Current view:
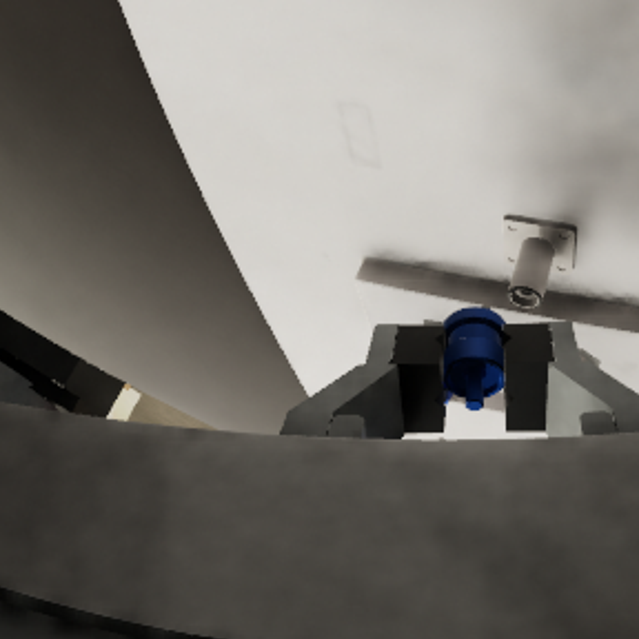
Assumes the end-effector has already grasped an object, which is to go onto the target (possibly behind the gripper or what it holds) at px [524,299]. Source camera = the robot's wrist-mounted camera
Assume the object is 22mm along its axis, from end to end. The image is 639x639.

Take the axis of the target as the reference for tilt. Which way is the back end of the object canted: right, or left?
It's canted right.

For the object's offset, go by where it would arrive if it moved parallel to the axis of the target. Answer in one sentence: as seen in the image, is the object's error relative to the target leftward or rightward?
Its error is leftward.

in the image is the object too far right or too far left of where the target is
too far left

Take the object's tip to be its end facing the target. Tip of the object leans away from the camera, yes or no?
Yes

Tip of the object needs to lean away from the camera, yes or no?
No
